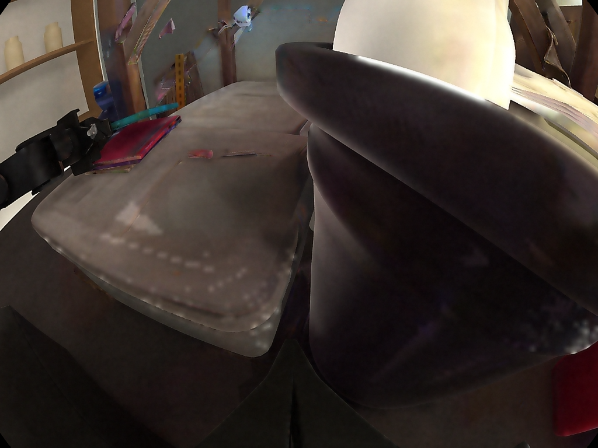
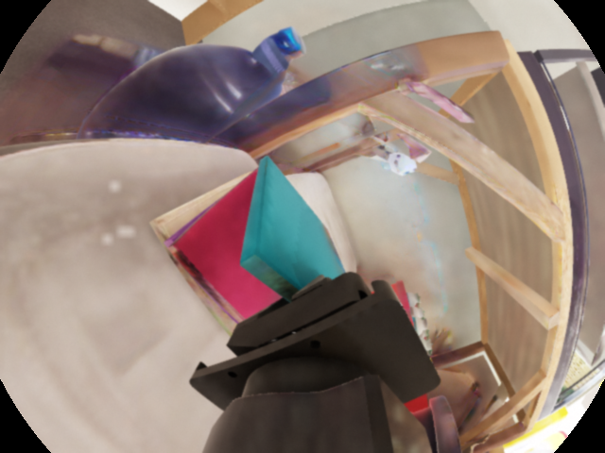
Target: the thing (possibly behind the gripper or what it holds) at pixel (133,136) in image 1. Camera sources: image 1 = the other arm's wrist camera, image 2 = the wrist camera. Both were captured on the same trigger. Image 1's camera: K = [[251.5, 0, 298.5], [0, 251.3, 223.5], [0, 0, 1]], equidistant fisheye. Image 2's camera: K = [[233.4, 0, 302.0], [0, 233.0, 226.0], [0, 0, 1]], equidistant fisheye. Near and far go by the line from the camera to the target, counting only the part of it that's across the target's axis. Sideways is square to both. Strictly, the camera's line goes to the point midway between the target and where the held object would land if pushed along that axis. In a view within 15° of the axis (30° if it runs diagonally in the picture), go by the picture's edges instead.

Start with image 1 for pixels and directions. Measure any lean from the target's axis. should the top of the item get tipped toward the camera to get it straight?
yes

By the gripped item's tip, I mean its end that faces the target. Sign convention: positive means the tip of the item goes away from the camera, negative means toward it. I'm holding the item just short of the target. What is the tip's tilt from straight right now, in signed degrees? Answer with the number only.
-15

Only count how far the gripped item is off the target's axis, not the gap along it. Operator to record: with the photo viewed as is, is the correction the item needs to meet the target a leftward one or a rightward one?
Leftward

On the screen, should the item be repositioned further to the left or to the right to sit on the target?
It should be repositioned further to the left.

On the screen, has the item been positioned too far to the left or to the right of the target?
It has been positioned too far to the right.

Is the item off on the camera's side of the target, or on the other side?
the camera's side

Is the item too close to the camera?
Yes.

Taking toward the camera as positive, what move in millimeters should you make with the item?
-8.3 mm
